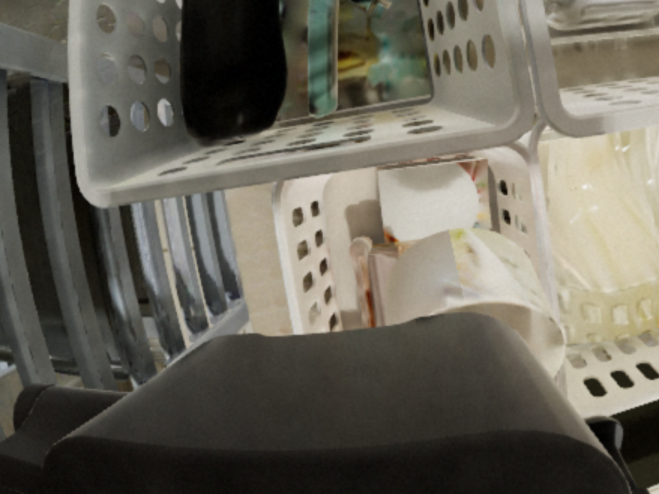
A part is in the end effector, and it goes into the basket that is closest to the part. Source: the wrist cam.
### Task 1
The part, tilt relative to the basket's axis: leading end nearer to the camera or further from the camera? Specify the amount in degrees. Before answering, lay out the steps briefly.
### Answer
If it were straight, the part would be seen about 17° from end-on
It's seen about 40° from end-on
Its back end leans 40 - 17 = 23° further from the camera, so its leading end points nearer to the camera
Answer: 23° nearer
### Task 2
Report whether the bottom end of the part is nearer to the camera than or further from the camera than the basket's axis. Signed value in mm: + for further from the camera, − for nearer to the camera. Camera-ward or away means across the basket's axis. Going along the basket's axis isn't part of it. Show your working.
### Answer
Leading end at (460, 291), basket at (422, 321)
Gap along the axis ≈ 25.9 mm
Pushed straight in, it lands at (455, 275)
Its miss has a component of 40.0 px nearer to the camera
Scale that way ≈ 2.07 px/mm
Offset = 40.0 / 2.07 = 19.3 mm
Answer: -19.3
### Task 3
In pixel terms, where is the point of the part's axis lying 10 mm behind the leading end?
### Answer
(464, 307)
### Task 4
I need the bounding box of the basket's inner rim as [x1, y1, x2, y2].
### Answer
[275, 140, 552, 461]
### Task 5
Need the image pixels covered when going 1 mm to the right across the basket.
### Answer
2.2
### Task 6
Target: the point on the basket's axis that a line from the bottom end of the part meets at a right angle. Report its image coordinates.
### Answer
(423, 342)
